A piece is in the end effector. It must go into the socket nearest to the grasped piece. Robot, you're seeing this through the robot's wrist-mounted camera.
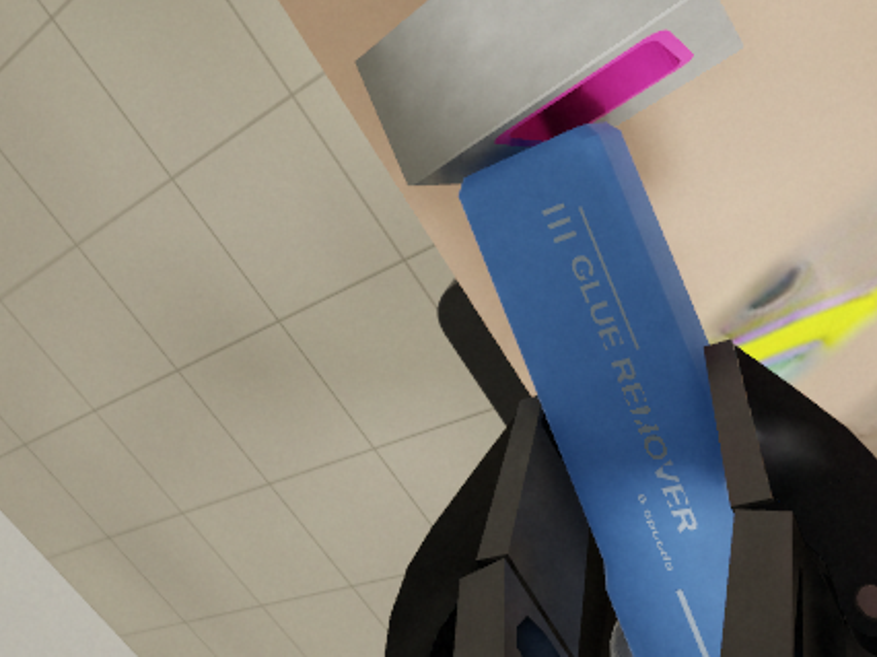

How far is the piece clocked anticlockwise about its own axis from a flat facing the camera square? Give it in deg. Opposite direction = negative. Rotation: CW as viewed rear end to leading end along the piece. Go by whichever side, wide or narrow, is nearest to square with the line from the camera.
22

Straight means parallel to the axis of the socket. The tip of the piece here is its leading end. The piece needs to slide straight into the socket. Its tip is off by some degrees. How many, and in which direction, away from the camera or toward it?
10 degrees, toward the camera.

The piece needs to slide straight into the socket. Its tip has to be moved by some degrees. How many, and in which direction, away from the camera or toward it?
10 degrees, away from the camera.

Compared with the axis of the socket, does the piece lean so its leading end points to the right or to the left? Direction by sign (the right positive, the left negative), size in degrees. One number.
5

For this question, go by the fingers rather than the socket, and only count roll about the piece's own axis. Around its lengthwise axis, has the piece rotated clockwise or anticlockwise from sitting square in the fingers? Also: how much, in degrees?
anticlockwise, 5°
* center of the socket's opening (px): (597, 98)
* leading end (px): (536, 149)
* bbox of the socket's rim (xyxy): [502, 36, 684, 142]
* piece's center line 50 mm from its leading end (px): (621, 357)
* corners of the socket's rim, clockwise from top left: (502, 136), (653, 36), (684, 62), (556, 142)
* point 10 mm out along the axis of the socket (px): (618, 136)
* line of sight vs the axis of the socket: 74°
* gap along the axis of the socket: 3.6 mm
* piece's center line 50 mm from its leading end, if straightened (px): (640, 359)
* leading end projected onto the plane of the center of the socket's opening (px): (530, 136)
